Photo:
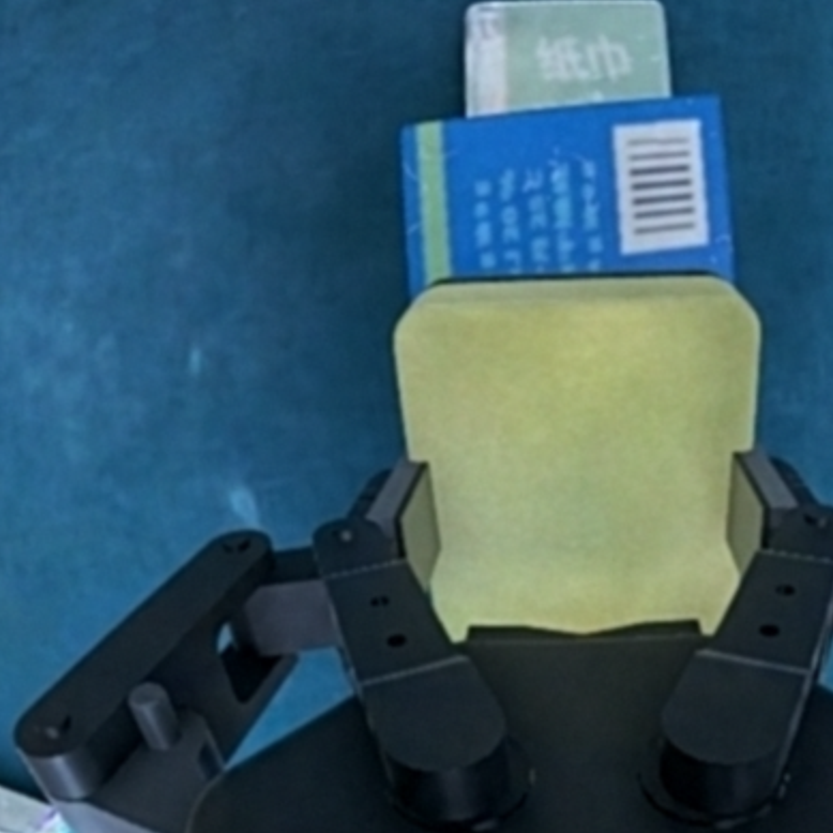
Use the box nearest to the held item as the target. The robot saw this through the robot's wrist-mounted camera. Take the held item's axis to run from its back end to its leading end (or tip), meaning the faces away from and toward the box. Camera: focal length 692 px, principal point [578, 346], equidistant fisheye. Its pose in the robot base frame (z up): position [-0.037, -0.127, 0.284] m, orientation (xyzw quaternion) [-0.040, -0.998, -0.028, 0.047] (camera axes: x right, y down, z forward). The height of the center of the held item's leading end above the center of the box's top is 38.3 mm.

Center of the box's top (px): [590, 454]
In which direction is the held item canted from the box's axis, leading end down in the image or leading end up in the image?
Up
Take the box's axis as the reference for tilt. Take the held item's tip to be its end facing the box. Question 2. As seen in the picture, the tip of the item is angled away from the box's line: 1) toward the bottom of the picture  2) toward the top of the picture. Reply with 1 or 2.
2
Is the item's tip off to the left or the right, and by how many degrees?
The right, 5°
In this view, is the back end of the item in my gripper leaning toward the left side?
Yes
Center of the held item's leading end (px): [581, 485]
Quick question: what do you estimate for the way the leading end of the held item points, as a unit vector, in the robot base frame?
[-0.10, -0.26, -0.96]
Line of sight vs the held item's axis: 30 degrees
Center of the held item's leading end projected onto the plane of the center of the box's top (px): [569, 454]
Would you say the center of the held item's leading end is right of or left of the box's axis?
Left
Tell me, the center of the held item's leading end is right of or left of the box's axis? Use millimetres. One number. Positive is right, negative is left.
-7
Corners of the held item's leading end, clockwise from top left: [416, 277], [733, 267], [709, 636], [464, 644]
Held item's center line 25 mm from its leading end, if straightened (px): [593, 513]
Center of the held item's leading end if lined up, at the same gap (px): [607, 484]
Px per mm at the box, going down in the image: 3.2
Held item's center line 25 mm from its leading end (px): [583, 541]
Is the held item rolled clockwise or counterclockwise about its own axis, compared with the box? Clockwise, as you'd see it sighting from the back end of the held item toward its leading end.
Clockwise
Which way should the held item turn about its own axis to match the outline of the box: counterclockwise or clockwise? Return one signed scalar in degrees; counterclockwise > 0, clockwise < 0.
2
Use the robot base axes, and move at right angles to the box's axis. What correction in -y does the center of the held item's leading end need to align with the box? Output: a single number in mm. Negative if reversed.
0
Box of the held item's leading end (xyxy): [416, 267, 733, 644]
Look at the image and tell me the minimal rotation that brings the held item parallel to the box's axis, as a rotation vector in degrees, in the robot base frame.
[15, -6, 0]
